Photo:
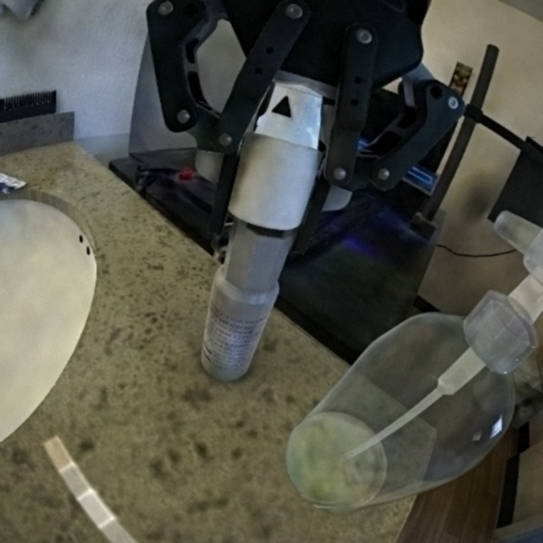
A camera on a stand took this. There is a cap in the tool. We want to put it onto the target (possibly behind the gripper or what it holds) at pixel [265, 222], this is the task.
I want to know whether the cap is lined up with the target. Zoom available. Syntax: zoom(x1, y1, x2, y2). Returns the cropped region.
zoom(170, 100, 360, 290)
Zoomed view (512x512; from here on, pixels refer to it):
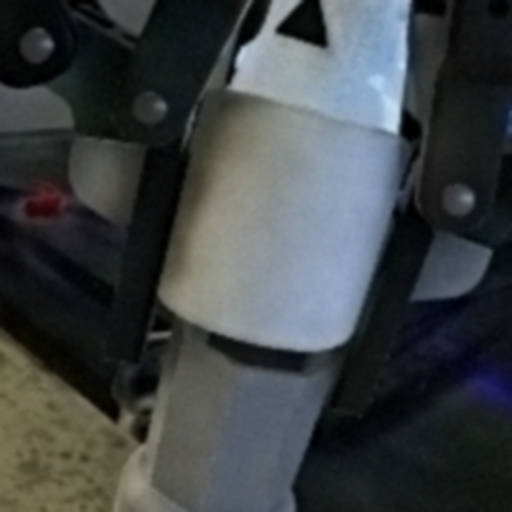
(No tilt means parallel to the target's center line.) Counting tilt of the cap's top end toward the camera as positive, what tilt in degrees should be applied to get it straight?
7°
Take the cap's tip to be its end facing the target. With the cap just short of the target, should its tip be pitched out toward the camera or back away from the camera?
Back away from the camera
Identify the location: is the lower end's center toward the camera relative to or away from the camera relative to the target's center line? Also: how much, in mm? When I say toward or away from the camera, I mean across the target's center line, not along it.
away, 0.3 mm
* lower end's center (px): x=251, y=312
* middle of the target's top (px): x=258, y=330
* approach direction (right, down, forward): [-0.27, 0.77, 0.58]
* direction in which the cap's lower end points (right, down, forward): [-0.26, 0.84, 0.48]
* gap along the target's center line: 2.8 mm
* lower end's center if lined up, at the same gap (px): x=262, y=316
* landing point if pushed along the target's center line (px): x=247, y=326
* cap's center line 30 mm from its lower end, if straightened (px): x=300, y=150
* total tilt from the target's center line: 7°
